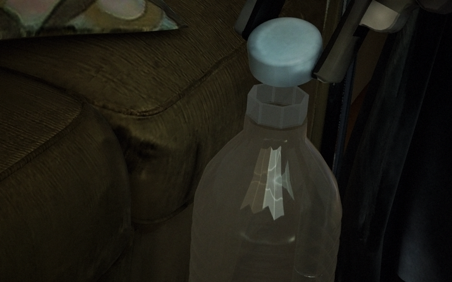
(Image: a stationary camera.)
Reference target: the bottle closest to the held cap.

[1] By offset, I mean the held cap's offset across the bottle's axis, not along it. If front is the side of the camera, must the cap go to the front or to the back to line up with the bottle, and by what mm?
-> To the front, 11.7 mm.
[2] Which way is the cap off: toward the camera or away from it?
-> Away from the camera, 11.7 mm.
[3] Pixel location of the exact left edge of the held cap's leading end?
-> x=249, y=63
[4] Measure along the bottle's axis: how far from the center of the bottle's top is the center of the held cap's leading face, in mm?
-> 8.6 mm
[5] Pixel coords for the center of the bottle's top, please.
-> x=278, y=94
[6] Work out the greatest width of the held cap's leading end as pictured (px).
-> 74
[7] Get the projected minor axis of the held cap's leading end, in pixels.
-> 48
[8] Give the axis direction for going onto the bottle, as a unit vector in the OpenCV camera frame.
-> [-0.07, 0.88, 0.47]
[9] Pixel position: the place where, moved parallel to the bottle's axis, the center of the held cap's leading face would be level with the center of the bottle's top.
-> x=284, y=82
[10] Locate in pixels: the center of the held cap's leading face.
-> x=286, y=63
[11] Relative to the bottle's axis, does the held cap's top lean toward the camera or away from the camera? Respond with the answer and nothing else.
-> toward
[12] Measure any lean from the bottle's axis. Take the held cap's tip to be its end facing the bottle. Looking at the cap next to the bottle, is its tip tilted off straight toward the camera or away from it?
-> Its tip is tilted off away from the camera.
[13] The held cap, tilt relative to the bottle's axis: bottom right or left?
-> right
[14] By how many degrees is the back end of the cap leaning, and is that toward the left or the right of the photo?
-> 9°, toward the left.
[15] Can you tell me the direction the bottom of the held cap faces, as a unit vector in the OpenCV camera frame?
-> [0.11, 0.71, 0.70]
